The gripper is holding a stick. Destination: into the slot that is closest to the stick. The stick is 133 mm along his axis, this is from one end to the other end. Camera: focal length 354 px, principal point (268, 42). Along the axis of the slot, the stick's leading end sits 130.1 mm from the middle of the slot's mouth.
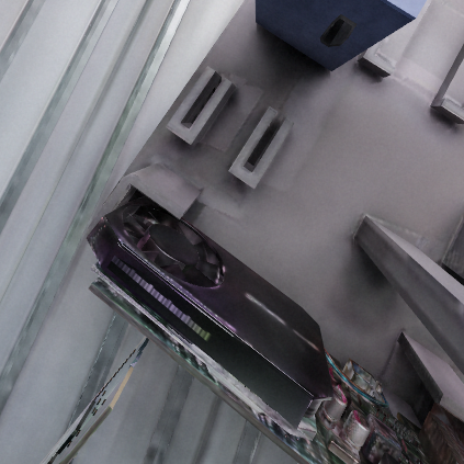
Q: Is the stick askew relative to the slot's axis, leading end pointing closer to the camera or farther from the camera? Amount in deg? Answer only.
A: Closer, 9 degrees
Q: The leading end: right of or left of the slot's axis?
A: Right
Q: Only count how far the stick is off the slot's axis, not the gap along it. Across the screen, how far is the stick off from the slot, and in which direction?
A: 1.7 mm to the right
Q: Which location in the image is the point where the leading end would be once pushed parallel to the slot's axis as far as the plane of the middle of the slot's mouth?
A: (340, 35)
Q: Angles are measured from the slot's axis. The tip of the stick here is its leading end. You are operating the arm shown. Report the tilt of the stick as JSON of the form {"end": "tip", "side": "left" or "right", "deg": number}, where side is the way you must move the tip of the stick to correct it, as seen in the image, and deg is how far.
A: {"end": "tip", "side": "left", "deg": 7}
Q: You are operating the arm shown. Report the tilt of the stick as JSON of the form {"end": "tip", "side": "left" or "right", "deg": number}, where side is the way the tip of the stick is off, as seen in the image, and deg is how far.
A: {"end": "tip", "side": "right", "deg": 7}
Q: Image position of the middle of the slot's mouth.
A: (336, 34)
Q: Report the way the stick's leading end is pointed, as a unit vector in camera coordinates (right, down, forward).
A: [0.64, -0.77, 0.02]
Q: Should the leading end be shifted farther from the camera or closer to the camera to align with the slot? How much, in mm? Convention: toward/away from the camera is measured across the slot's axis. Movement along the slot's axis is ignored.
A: Farther, 1.6 mm
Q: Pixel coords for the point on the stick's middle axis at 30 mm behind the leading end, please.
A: (74, 436)
